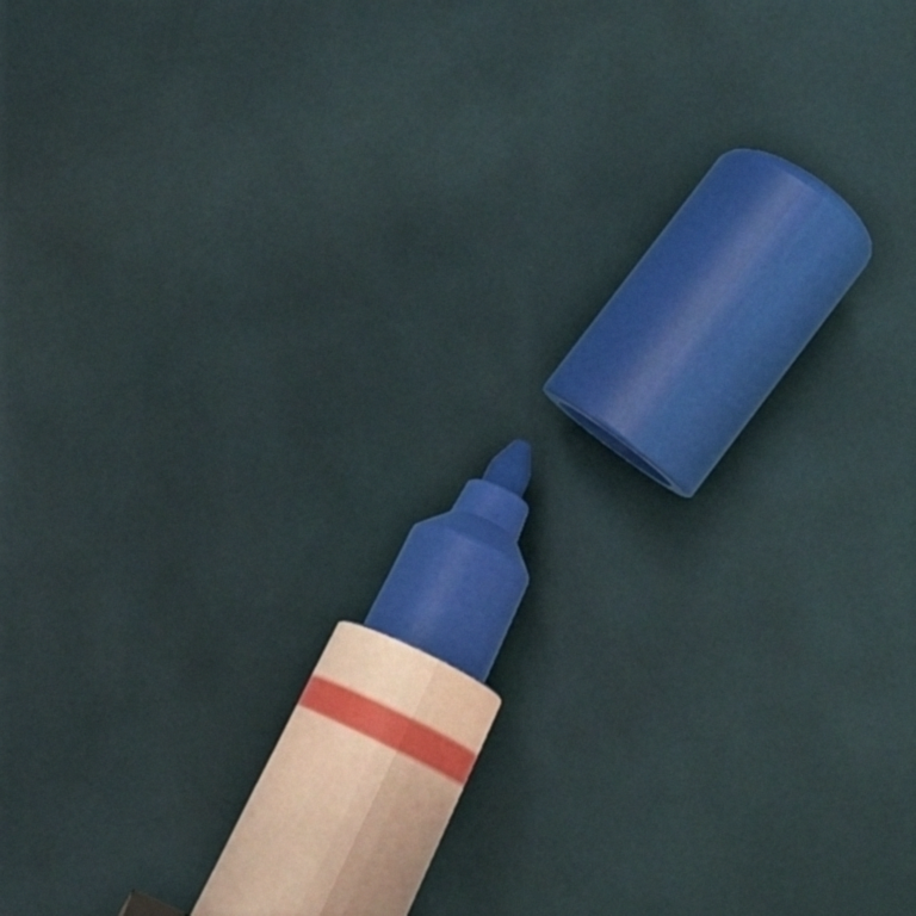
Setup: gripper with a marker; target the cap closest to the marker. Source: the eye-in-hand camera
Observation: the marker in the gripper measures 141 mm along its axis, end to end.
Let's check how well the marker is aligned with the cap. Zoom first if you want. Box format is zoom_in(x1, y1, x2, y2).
zoom_in(220, 250, 770, 800)
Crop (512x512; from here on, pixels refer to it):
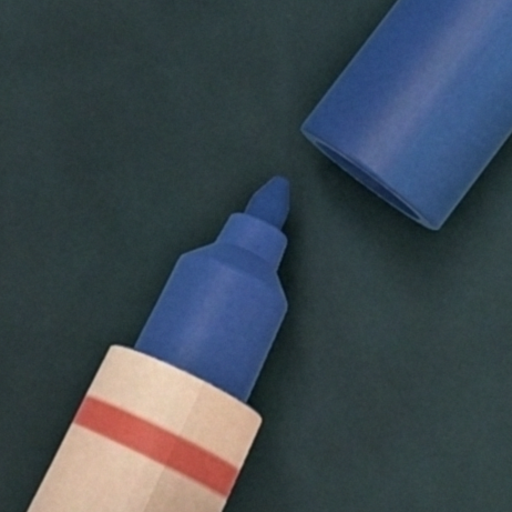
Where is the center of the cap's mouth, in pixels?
[366, 180]
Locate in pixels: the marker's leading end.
[282, 178]
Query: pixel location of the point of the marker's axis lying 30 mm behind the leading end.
[168, 420]
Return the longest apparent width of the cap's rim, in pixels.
126 px
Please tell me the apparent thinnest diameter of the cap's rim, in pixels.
10 px
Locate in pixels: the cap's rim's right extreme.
[417, 218]
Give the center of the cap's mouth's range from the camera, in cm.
11.1 cm
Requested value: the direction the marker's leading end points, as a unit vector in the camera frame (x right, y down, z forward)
[0.42, -0.86, 0.29]
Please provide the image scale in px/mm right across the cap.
9.0
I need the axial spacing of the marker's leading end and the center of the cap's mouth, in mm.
5.4 mm
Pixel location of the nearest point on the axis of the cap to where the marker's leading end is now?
[337, 218]
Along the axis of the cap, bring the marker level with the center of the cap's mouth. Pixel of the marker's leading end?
[311, 140]
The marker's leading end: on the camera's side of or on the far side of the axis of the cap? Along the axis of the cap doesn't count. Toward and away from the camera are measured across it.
Far side
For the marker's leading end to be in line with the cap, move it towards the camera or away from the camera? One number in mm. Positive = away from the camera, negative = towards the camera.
-2.6
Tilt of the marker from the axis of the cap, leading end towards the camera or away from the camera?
Away
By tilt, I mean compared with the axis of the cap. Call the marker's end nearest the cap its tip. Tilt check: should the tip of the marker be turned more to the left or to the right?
right
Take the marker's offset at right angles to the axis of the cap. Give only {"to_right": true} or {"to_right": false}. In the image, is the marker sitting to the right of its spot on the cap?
{"to_right": false}
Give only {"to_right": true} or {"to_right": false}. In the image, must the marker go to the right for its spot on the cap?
{"to_right": true}
